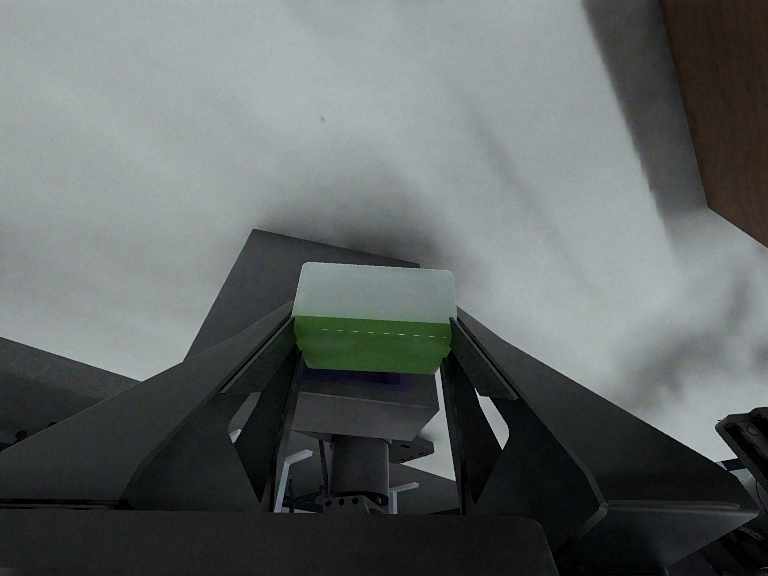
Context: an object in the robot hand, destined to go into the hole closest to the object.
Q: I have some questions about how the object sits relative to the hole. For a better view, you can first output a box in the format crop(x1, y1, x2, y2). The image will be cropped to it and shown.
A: crop(190, 190, 480, 480)
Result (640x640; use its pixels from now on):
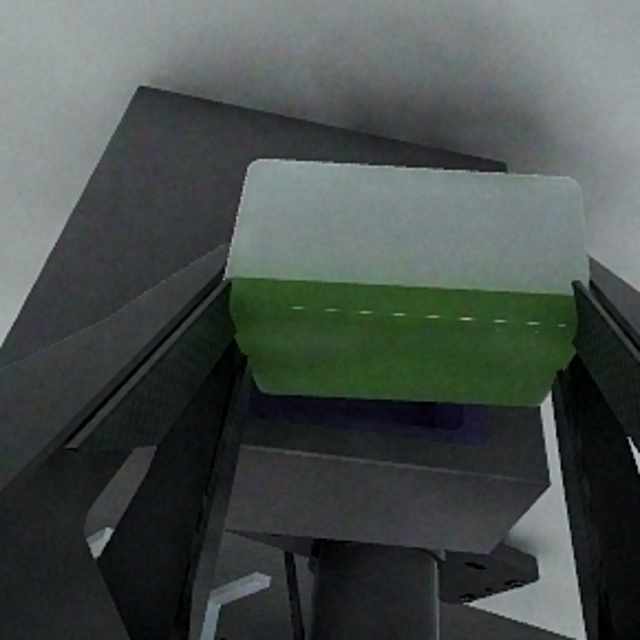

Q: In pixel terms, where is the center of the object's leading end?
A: [404, 335]

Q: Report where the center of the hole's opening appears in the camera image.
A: [332, 350]

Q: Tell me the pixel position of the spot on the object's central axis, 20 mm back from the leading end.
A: [408, 288]

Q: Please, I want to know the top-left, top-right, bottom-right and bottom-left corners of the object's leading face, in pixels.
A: [279, 267], [535, 281], [543, 409], [257, 395]

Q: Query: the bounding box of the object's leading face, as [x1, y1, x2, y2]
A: [257, 267, 543, 409]

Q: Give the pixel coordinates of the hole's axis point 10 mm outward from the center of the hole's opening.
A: [341, 320]

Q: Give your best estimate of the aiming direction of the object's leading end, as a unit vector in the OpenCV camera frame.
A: [-0.06, 0.54, 0.84]

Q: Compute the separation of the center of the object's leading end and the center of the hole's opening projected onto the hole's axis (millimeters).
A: 9

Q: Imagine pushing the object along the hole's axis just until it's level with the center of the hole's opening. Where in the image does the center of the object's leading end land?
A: [394, 360]

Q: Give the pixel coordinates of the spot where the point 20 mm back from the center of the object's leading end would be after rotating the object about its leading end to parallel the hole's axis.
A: [433, 268]

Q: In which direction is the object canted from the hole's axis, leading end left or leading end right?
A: right

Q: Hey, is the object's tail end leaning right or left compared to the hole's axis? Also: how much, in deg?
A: 8° left

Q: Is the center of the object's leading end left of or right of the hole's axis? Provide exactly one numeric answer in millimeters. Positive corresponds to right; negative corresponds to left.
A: 12

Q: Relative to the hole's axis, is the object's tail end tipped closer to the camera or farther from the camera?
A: closer

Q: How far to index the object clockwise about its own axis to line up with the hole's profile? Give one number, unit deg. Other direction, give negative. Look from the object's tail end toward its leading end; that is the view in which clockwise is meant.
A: 0

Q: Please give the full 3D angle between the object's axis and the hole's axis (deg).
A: 18
